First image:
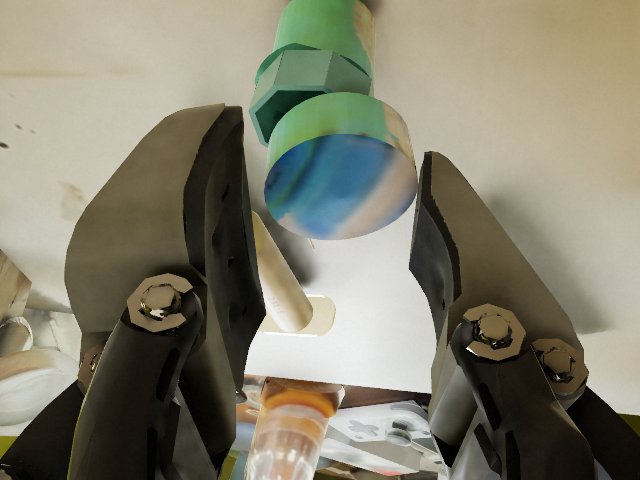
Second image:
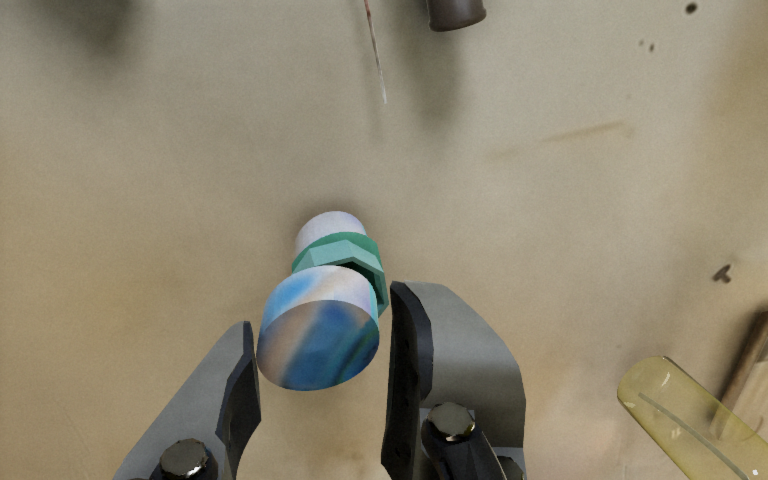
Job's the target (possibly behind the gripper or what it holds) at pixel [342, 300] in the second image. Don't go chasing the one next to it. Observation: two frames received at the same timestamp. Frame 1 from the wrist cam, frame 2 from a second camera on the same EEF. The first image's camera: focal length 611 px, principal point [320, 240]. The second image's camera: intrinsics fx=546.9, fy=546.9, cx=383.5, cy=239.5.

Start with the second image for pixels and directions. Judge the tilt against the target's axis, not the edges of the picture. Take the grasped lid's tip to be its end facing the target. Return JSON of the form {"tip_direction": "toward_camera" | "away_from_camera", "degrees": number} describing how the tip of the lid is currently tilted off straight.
{"tip_direction": "toward_camera", "degrees": 8}

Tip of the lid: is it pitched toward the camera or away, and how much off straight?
Toward, 8°

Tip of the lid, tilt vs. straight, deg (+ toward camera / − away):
8°

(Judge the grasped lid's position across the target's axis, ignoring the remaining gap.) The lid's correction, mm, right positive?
6.9 mm

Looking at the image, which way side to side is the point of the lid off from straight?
Right

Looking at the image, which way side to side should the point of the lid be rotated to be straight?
Left

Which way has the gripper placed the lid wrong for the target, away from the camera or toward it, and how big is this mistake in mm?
Toward the camera, 2.0 mm.

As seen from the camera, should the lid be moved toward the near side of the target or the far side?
far

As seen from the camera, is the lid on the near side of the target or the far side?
near
